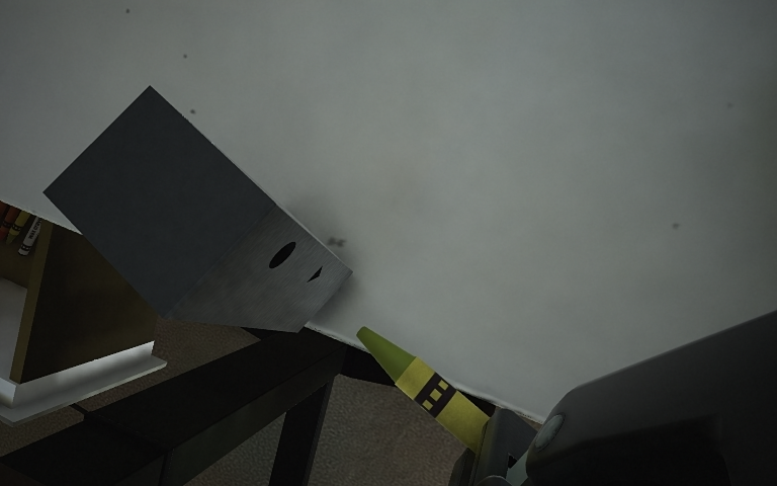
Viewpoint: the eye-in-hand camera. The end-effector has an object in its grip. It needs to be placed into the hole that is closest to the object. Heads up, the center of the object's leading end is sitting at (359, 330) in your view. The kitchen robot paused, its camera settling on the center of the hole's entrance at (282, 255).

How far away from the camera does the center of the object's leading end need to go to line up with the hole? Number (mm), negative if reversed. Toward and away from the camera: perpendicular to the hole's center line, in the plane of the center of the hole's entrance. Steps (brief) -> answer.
Leading end at (359, 330), hole at (282, 255)
Gap along the axis ≈ 22.4 mm
Pushed straight in, it lands at (290, 264)
Its miss has a component of 12.2 px away from the camera
Scale that way ≈ 1.31 px/mm
Offset = 12.2 / 1.31 = 9.3 mm
So: -9.3
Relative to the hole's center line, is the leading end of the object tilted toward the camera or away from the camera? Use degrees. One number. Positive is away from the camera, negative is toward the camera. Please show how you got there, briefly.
Leading end at (359, 330)
30 mm back along its center line: (464, 420)
If it were straight, that would be at (459, 426)
The difference has a component of 0.4 px toward the camera
At about 0.55 px/mm, that's 0.4 / 0.55 = 0.7 mm
Its rear end leans asin(0.7 / 30) = 1° that way, so its leading end points away from the camera
So: +1
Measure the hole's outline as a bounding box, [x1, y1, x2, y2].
[269, 241, 295, 268]
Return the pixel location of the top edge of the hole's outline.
(295, 242)
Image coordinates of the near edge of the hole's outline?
(278, 251)
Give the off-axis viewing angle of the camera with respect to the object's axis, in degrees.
82
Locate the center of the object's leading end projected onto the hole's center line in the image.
(356, 326)
